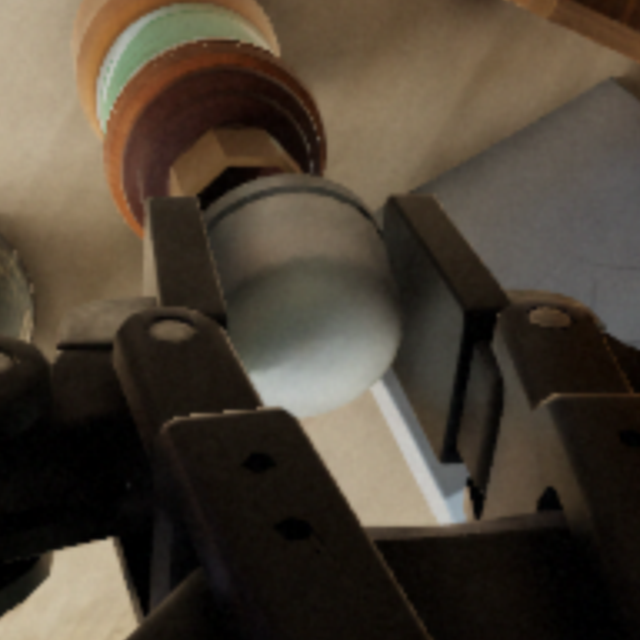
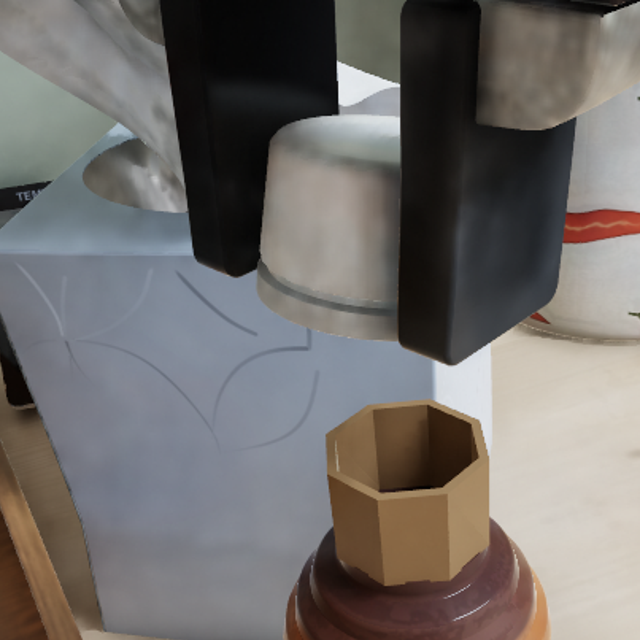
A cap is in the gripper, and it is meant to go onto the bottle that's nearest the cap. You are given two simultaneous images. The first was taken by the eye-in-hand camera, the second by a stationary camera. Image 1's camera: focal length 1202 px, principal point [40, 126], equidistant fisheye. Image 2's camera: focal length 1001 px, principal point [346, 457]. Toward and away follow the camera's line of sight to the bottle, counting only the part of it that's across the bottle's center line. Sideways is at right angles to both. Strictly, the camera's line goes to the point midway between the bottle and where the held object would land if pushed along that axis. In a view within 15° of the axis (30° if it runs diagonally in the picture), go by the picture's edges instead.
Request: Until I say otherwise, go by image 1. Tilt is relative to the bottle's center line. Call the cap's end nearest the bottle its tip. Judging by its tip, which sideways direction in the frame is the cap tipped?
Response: Right

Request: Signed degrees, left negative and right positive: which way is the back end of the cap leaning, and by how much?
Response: -7°

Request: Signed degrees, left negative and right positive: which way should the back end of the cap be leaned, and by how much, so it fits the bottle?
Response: +7°

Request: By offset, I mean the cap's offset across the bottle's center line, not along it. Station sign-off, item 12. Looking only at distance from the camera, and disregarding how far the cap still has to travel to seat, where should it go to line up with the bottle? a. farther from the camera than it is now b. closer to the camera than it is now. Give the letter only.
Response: a

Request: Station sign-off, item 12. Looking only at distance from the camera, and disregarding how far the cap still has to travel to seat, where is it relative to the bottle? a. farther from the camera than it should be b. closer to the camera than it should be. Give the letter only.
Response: b

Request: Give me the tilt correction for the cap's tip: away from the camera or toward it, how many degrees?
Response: Away from the camera, 10°

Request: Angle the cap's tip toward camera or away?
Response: away
